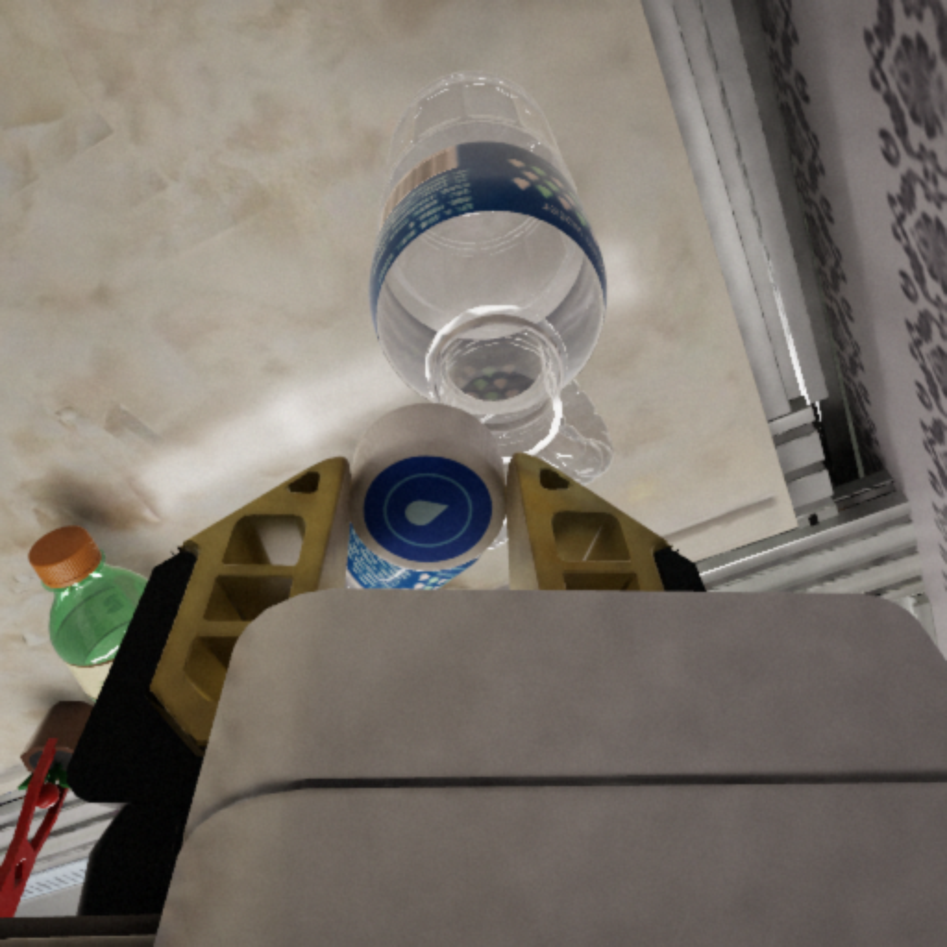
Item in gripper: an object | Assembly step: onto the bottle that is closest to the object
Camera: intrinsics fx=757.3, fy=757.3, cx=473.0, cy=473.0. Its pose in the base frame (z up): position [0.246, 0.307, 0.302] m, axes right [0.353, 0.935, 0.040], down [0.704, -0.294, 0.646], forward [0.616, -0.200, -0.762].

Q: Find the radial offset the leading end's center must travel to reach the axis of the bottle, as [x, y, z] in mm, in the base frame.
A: [1.4, 16.3, 0.0]
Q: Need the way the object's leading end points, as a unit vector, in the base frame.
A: [0.15, -0.06, -0.99]
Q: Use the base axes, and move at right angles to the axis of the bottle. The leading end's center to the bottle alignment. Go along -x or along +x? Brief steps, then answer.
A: Move right ≈ 15.9 mm, along [0.32, 0.95, 0.00]
Move to the far side ≈ -3.9 mm, along [0.95, -0.32, 0.00]
x: 15.9 × 0.32 + -3.9 × 0.95 = 1.4 mm
=> +x
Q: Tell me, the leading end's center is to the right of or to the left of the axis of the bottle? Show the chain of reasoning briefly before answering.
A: Leading end at [428, 470], bottle at [501, 417]
Gap along the axis ≈ 11.7 mm
Pushed straight on, it lands at [428, 435]
Its miss has a component of 73.5 px left
Scale that way ≈ 4.63 px/mm
Offset = 73.5 / 4.63 = 15.9 mm
=> Left
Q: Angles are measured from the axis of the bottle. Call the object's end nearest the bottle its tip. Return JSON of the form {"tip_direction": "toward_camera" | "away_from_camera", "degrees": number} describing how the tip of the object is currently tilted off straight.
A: {"tip_direction": "away_from_camera", "degrees": 9}
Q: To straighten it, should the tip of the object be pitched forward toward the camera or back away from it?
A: The tip should be pitched forward toward the camera.
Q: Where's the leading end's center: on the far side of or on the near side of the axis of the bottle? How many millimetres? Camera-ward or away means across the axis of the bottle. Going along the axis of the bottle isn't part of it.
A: Far side, 3.9 mm
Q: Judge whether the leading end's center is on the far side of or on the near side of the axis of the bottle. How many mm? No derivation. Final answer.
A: Far side, 3.9 mm
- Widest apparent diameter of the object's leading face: 150 px
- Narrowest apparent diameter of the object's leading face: 128 px
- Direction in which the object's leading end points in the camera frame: [-0.05, -0.52, 0.86]
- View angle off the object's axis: 31°
